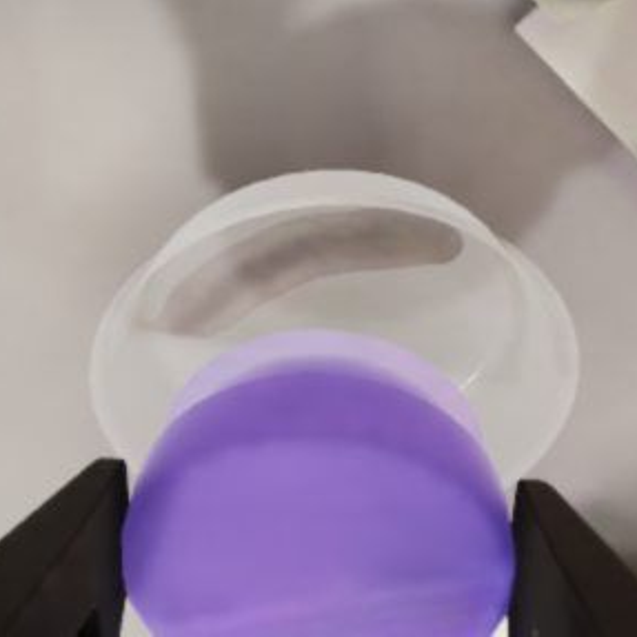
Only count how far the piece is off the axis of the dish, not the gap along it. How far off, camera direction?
1 mm too far from the camera.

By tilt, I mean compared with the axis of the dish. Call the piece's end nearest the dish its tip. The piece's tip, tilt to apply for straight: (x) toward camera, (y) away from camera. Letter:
x

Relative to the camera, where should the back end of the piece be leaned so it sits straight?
Away from the camera

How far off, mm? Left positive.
2 mm

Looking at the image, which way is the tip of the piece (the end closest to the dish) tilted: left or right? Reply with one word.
right
